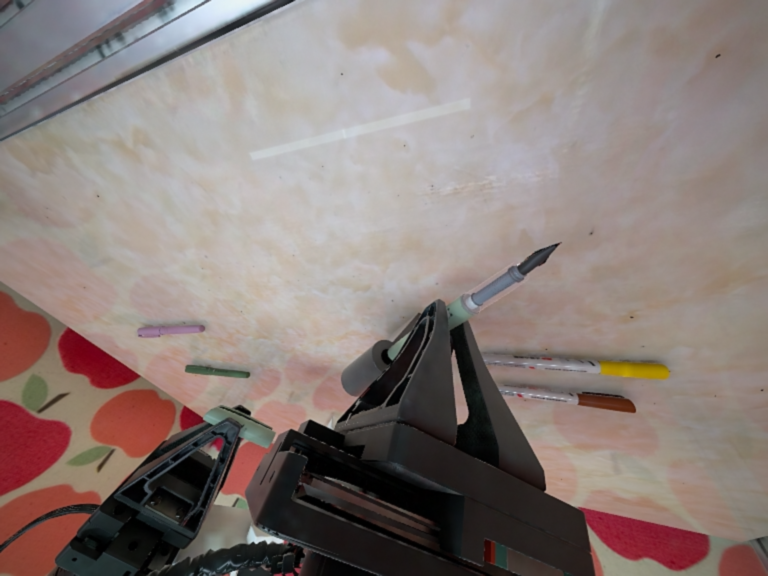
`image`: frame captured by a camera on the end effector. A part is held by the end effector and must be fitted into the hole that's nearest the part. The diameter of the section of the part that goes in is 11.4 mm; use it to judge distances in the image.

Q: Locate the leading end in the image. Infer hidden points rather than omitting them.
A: (392, 354)
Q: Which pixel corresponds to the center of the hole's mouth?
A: (388, 357)
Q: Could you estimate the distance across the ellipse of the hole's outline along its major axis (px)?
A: 18 px
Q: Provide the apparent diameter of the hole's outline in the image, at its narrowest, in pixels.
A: 13 px
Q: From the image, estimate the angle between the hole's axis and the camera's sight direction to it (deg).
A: 40°
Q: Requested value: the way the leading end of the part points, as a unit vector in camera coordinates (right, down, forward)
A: [-0.44, 0.50, 0.74]
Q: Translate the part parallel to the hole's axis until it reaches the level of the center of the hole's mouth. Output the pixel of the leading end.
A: (391, 355)
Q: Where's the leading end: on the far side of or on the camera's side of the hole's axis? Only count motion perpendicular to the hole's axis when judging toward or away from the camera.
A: Far side
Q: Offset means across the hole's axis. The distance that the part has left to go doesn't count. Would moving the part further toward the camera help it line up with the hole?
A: Yes
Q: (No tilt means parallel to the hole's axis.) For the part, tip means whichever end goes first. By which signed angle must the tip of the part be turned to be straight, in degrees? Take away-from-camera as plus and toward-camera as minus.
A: -7°
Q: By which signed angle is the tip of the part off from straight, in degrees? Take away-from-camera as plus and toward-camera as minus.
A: +7°
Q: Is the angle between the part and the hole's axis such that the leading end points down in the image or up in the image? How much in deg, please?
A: Up, 1°
